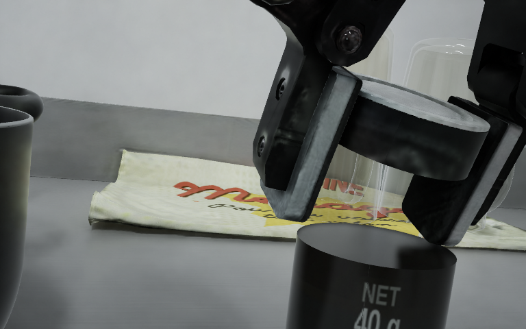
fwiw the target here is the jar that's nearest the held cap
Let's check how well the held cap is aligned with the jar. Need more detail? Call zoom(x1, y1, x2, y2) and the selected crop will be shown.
zoom(240, 20, 510, 290)
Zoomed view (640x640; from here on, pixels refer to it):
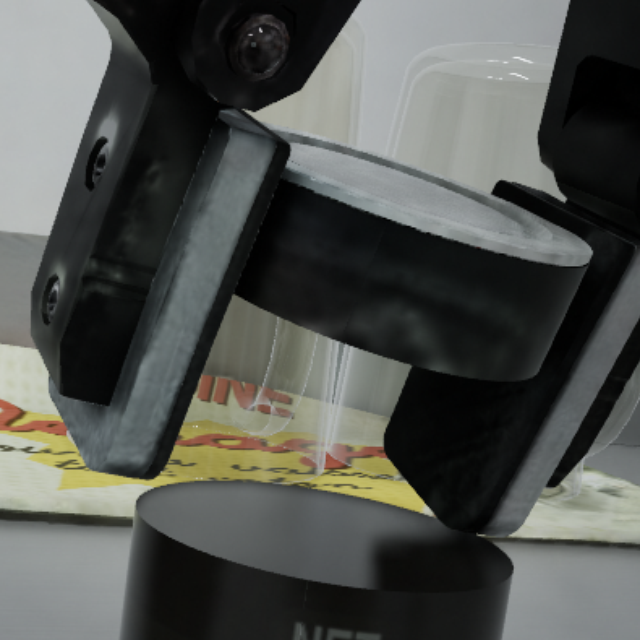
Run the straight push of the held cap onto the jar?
No. Swing the held cap's back end 13.0° left and 9.9° away from the camera, pivoting on its leading end. Then guide it straight on.
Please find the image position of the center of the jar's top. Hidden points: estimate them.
(318, 527)
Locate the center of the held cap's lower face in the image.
(350, 294)
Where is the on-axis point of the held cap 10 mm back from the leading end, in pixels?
(385, 206)
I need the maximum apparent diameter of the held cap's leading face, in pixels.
392 px
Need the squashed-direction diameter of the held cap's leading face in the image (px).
84 px
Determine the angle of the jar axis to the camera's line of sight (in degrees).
76.0°
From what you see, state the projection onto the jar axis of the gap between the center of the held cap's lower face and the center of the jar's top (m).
0.026 m
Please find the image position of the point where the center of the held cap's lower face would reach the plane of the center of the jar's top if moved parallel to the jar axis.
(316, 527)
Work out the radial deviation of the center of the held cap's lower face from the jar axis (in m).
0.000 m
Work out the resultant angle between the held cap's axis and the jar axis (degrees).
16.3°
